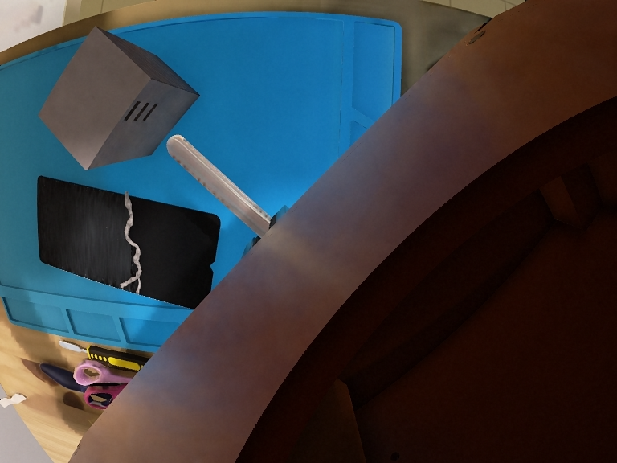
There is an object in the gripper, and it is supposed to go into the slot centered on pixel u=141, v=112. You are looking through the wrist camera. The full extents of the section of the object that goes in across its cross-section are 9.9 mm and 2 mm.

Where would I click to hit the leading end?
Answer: [169, 138]
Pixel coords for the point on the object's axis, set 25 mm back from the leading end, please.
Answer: [208, 175]
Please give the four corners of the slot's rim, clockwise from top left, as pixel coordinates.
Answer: [146, 102], [149, 103], [135, 121], [132, 121]
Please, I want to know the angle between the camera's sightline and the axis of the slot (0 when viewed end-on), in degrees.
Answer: 67
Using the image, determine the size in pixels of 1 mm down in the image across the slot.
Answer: 2.1
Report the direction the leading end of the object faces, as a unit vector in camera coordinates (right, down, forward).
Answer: [-0.71, -0.66, -0.24]
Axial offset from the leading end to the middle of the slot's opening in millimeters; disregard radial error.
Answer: 23 mm
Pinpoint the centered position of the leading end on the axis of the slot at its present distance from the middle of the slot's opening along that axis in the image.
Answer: [172, 141]
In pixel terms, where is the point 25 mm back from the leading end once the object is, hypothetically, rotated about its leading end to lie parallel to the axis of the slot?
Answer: [208, 175]
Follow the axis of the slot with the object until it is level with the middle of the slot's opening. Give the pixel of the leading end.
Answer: [137, 107]
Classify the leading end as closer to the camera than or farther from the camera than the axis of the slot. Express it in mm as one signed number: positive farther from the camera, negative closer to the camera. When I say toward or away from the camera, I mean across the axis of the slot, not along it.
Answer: -8
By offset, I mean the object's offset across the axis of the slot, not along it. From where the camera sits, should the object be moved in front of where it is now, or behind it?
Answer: behind
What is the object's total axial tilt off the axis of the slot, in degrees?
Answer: 1
